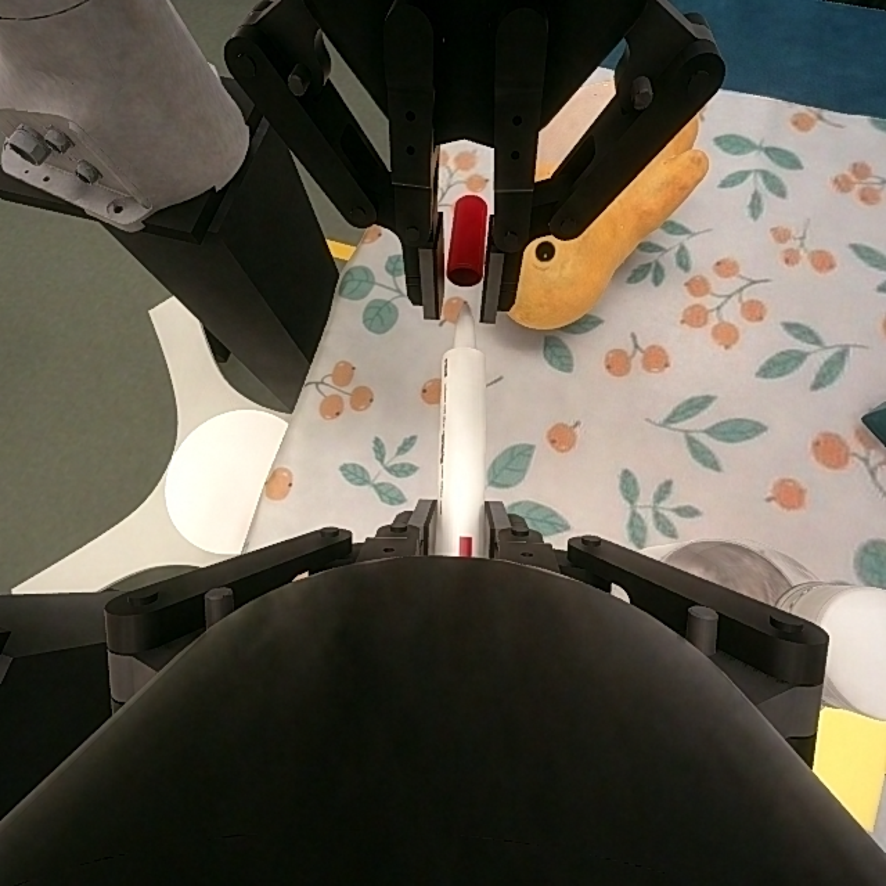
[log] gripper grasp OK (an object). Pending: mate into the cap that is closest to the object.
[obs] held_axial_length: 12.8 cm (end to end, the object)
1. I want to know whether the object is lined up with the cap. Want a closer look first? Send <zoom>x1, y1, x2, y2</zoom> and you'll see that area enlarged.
<zoom>400, 230, 550, 380</zoom>
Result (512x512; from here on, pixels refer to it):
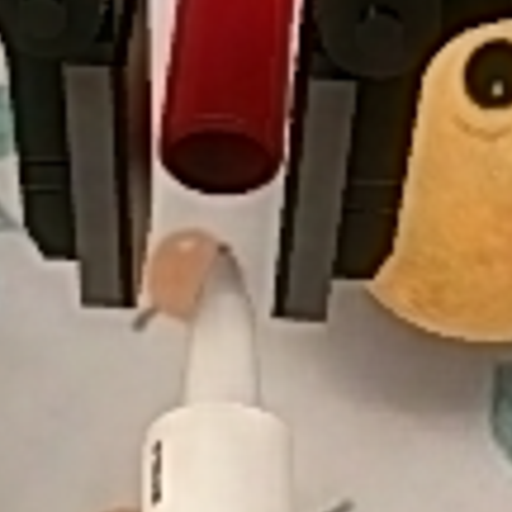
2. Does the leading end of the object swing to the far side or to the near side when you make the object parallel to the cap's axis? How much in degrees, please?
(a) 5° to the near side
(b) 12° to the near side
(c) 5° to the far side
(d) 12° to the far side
a
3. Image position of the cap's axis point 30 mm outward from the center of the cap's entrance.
(198, 375)
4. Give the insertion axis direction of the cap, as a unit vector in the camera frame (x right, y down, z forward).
[0.10, -0.96, 0.26]
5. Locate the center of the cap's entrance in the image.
(219, 163)
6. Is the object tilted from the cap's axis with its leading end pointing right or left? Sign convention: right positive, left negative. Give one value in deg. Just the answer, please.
-3
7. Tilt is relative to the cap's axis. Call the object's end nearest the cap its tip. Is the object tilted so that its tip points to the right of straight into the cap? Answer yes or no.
no
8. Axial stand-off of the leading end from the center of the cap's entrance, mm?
14 mm
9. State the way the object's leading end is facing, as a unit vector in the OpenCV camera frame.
[0.04, -0.93, 0.35]
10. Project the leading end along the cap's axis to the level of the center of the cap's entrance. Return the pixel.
(232, 164)
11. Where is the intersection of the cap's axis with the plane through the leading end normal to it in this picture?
(210, 259)
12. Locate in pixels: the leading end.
(223, 260)
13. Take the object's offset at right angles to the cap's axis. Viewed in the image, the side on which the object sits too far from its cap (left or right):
Right
